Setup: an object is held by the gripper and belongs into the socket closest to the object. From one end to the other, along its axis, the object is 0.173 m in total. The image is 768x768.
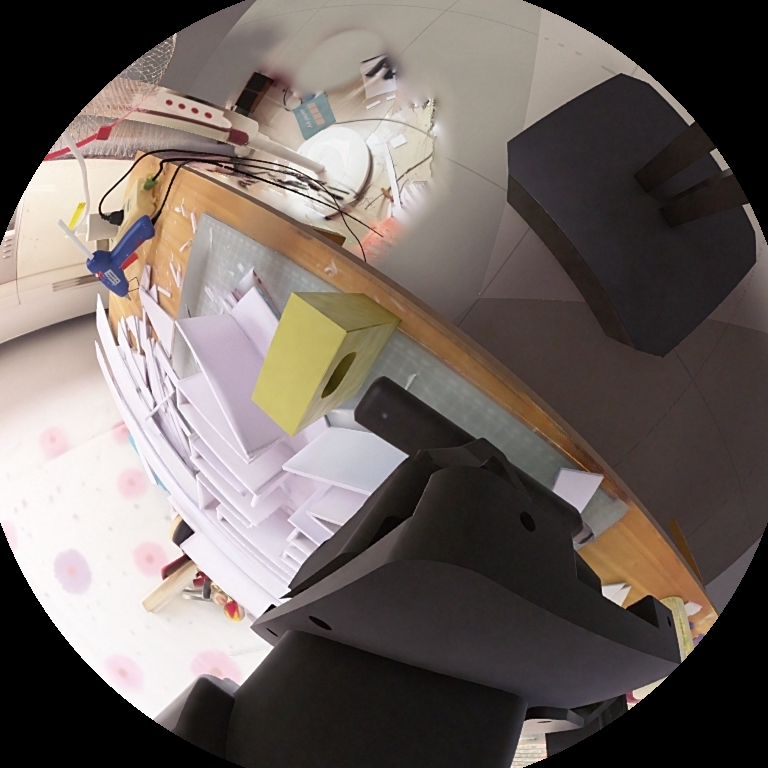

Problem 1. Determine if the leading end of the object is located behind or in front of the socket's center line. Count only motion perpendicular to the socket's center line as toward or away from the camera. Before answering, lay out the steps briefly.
Leading end at (364, 395), socket at (338, 375)
Gap along the axis ≈ 16.3 mm
Pushed straight in, it lands at (336, 373)
Its miss has a component of 3.3 px toward the viewer
Scale that way ≈ 0.62 px/mm
Offset = 3.3 / 0.62 = 5.3 mm
So: in front
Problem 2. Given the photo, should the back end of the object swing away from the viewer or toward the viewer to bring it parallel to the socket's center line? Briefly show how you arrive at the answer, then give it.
If it were straight, the object would be seen about 81° from end-on
It's seen about 88° from end-on
Its back end leans 88 - 81 = 7° away from the viewer, so its leading end points toward the viewer
So: toward
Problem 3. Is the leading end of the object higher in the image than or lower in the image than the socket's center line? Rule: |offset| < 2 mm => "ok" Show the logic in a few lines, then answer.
Leading end at (364, 395), socket at (338, 375)
Gap along the axis ≈ 16.3 mm
Pushed straight in, it lands at (336, 373)
Its miss has a component of 0.5 px toward the top of the picture
Scale that way ≈ 2.19 px/mm
Offset = 0.5 / 2.19 = 0.2 mm
So: ok
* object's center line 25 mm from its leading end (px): (411, 426)
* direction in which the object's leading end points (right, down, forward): [-0.83, -0.56, 0.00]
